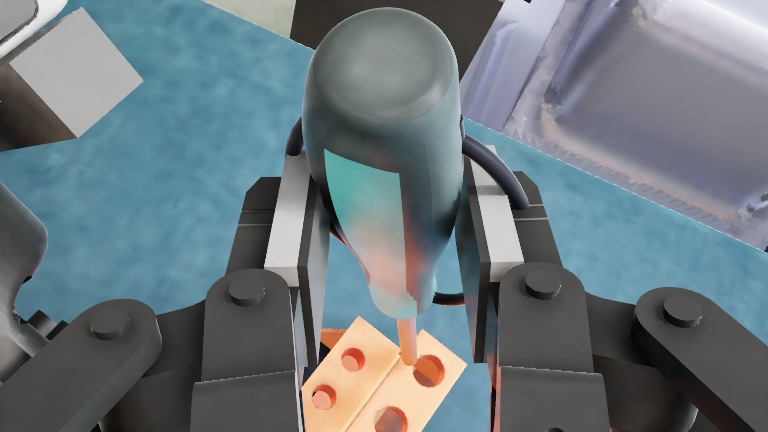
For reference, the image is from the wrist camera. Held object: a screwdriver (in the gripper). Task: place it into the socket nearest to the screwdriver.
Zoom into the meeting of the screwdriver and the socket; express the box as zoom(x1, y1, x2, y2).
zoom(340, 300, 470, 430)
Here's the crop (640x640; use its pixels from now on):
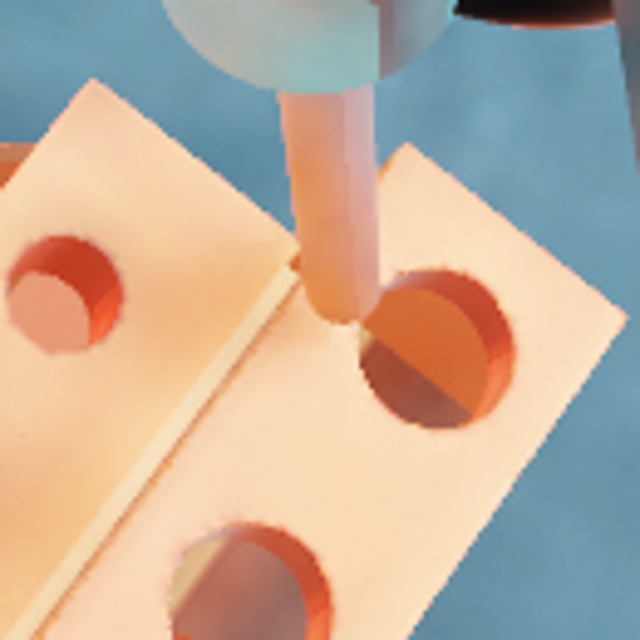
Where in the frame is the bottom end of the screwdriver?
(345,312)
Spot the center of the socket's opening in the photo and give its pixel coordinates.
(436,347)
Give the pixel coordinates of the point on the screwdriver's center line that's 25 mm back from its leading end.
(338,234)
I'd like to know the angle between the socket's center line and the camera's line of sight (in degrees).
19
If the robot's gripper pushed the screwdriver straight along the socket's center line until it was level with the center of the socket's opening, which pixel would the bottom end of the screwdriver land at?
(337,319)
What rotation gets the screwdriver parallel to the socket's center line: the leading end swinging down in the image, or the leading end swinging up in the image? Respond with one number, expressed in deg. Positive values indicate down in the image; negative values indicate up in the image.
-1
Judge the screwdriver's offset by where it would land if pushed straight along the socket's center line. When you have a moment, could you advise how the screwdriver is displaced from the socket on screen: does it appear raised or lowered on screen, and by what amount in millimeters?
Raised, 1.9 mm
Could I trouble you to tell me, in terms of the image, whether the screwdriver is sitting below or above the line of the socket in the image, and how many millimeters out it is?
Above, 1.9 mm
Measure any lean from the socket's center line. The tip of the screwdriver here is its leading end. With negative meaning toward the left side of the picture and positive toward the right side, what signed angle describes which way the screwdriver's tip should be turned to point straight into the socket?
-15°
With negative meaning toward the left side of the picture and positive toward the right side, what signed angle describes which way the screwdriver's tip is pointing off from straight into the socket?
+15°
